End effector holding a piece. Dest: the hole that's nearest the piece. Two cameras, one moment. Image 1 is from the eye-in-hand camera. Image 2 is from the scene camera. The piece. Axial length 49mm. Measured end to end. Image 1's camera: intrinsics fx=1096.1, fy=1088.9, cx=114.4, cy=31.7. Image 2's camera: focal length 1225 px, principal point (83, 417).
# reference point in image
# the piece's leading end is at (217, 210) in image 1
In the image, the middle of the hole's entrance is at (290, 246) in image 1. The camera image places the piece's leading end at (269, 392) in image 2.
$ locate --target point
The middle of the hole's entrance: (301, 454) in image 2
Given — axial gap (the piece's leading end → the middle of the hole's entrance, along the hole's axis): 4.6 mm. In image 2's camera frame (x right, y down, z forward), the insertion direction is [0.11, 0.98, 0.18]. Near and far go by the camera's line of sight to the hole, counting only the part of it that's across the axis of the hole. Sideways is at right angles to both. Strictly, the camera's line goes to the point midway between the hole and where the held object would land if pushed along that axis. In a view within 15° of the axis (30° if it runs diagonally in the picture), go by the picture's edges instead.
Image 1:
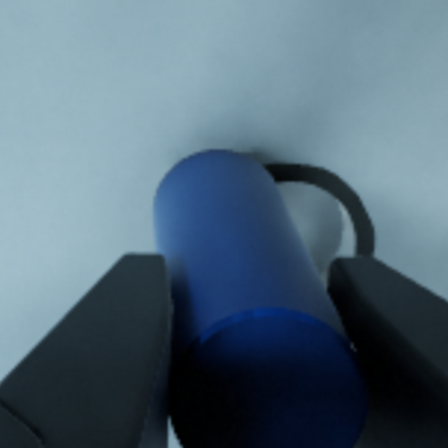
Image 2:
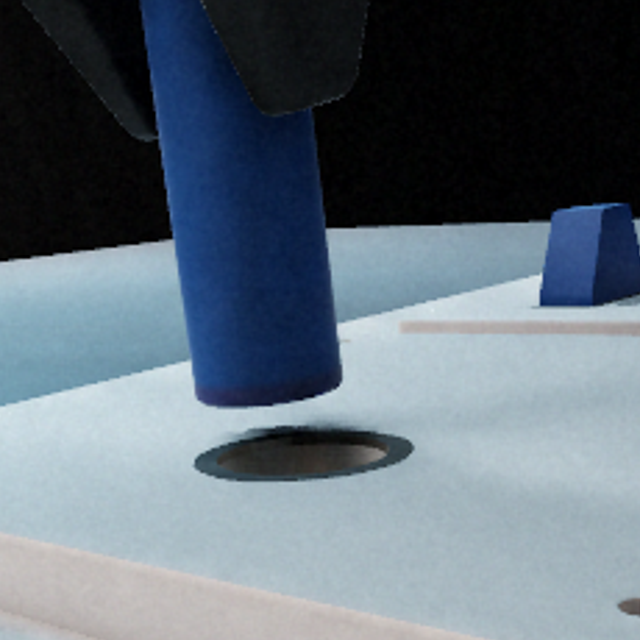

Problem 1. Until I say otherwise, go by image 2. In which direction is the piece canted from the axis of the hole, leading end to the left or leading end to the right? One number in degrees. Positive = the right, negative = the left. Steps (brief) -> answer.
Leading end at (269, 392)
30 mm back along its center line: (233, 112)
If it were straight, that would be at (245, 110)
The difference has a component of 11.5 px to the left
At about 9.68 px/mm, that's 11.5 / 9.68 = 1.2 mm
Its back end leans asin(1.2 / 30) = 2° that way, so its leading end points to the right
Answer: 2

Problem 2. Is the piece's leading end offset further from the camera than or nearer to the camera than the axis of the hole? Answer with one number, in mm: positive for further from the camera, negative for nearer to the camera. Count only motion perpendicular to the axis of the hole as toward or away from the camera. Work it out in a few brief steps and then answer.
Image 2: leading end at (269, 392), hole at (301, 454)
Image 1: leading end at (217, 210), hole at (290, 246)
Let g be the gap along the axis, d the offset away from image 2's camera, and s the offset to the right in image 2
s ≈ -2.8 mm
In image 2 it looks 7.0 mm out along the axis: 0.97 g + 0.22 d = 7.0
In image 1 it looks -8.0 mm out along the axis: 0.34 g - 0.9 d - 0.26 s = -8.0
Solving: g = 4.6 mm, d = 11.4 mm
Answer: 11.4
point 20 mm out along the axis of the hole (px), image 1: (320, 301)
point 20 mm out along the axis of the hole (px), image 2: (285, 254)
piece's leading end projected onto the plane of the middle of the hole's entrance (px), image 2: (272, 433)
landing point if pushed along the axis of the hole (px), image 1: (213, 200)

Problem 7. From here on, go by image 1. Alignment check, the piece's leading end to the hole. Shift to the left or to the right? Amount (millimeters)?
right, 6.4 mm
